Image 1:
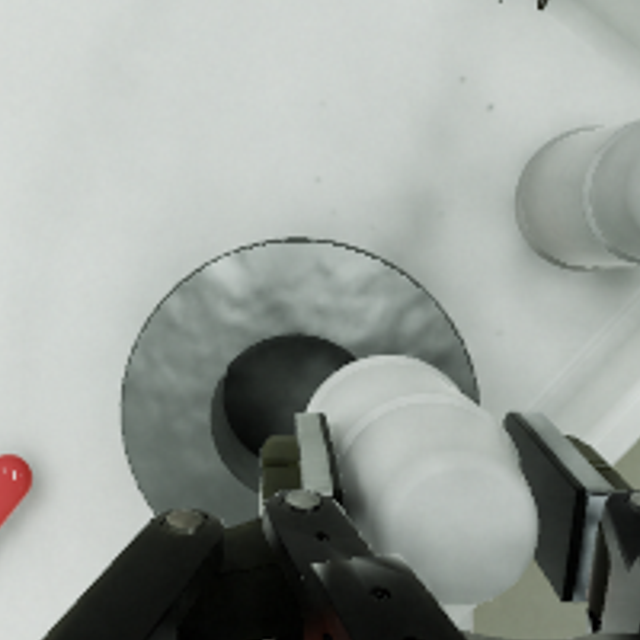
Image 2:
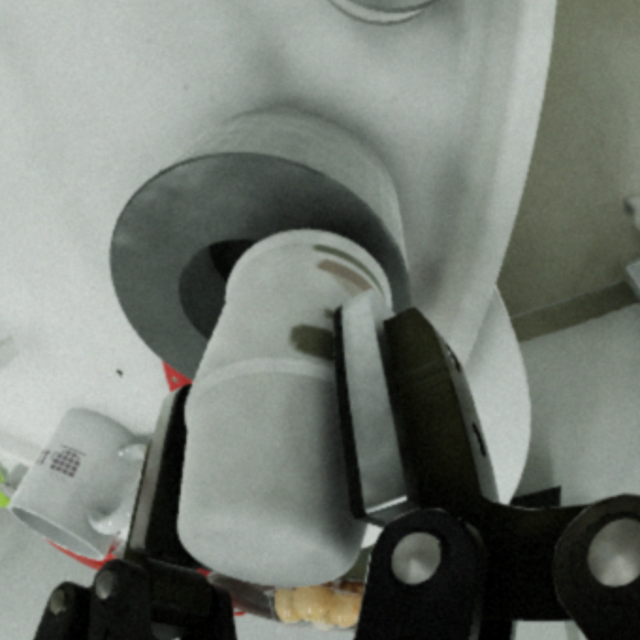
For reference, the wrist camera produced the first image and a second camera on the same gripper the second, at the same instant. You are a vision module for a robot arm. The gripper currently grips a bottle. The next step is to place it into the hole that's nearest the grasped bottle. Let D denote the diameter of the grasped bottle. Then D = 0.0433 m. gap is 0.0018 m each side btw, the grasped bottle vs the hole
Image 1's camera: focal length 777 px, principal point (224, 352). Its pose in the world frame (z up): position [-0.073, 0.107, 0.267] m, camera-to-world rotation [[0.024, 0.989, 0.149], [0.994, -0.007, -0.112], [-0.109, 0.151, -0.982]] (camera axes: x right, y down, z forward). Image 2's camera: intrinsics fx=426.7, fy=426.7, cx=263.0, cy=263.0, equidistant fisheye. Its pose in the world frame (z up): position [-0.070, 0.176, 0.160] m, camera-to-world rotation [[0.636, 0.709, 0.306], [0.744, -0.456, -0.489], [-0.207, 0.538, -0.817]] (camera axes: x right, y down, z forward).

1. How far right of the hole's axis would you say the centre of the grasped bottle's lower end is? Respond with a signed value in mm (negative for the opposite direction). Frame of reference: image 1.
23.1
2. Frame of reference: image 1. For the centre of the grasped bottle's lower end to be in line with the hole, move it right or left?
Left
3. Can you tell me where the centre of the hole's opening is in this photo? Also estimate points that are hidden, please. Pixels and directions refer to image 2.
(249, 305)
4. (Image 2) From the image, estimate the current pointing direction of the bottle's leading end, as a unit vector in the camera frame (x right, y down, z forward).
[0.17, -0.47, 0.86]
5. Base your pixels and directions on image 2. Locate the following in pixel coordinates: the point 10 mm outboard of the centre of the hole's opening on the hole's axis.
(241, 326)
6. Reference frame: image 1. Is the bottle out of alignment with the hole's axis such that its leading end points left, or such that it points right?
Left
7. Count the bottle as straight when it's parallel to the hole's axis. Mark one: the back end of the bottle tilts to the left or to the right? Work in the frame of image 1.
right
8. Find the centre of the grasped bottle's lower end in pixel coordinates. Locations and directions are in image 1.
(386, 439)
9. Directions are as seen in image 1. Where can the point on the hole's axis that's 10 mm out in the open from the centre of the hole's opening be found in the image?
(294, 428)
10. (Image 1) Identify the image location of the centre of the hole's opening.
(295, 419)
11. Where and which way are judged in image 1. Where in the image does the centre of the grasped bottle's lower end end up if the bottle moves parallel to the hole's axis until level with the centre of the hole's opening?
(381, 427)
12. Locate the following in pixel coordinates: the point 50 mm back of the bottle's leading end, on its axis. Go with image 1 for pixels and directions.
(433, 499)
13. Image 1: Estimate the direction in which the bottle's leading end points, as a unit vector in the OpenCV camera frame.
[0.03, -0.11, 0.99]
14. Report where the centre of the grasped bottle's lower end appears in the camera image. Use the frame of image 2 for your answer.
(308, 303)
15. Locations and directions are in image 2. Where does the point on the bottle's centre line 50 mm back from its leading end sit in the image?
(282, 463)
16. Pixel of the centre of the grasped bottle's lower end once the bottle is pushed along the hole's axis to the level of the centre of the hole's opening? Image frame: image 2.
(313, 277)
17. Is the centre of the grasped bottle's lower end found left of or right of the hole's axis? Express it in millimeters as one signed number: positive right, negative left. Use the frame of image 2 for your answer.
15.7
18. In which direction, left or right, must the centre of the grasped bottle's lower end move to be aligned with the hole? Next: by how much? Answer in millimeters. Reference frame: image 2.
Left, 15.7 mm
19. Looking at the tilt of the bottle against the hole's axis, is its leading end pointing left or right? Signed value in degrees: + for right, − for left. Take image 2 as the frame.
-1.2
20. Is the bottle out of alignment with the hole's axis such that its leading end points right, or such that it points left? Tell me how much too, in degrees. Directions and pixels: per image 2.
Left, 1.2°
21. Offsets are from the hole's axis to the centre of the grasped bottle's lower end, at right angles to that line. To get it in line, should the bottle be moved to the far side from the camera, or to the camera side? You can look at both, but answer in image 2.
To the far side from the camera, 16.9 mm.
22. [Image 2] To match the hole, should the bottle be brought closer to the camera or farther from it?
Farther
